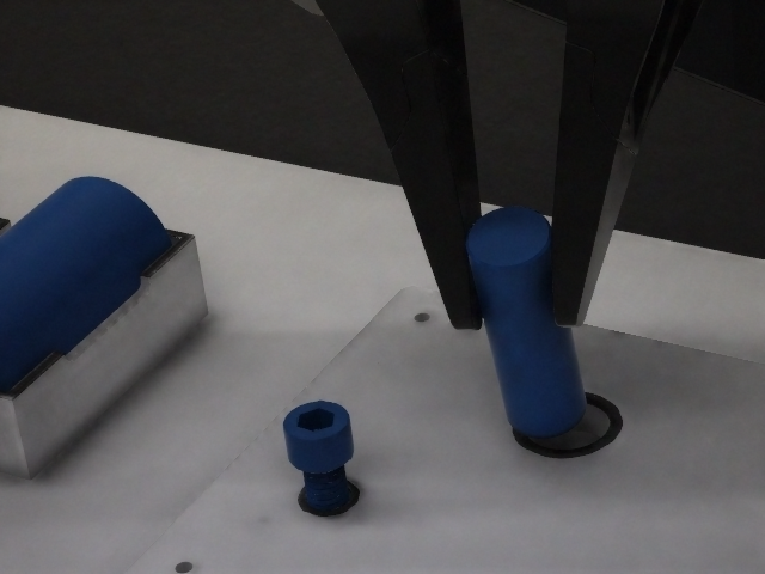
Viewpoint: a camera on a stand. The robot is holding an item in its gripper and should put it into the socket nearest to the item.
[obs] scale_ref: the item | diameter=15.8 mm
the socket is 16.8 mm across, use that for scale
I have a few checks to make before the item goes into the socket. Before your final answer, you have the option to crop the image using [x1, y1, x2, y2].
[310, 80, 740, 510]
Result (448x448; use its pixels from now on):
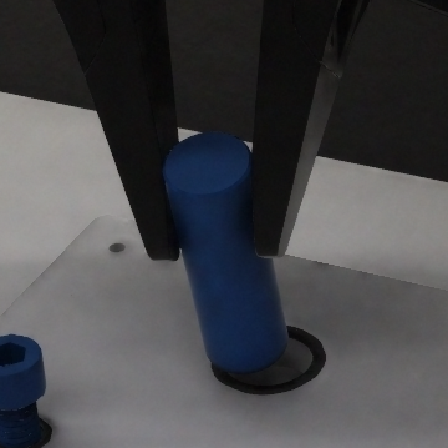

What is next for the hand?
Swing the item's top 5° right and 14° farther from the camera, pivoting on its bottom. Shift the item 3.7 mm right and 1.1 mm farther from the camera. Then slide it straight in.

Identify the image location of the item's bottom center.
(246, 342)

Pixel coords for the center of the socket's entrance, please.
(267, 358)

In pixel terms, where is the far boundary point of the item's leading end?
(243, 311)

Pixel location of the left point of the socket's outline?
(222, 362)

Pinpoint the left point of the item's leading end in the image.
(205, 348)

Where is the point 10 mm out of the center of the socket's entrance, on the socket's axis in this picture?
(263, 315)

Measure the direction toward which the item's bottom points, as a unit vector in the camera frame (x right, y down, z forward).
[0.19, 0.67, 0.72]

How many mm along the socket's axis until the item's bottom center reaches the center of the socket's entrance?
4.9 mm

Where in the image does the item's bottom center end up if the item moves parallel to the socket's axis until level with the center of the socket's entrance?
(248, 363)

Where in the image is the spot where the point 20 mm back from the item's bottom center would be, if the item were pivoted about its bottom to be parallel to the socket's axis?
(238, 254)
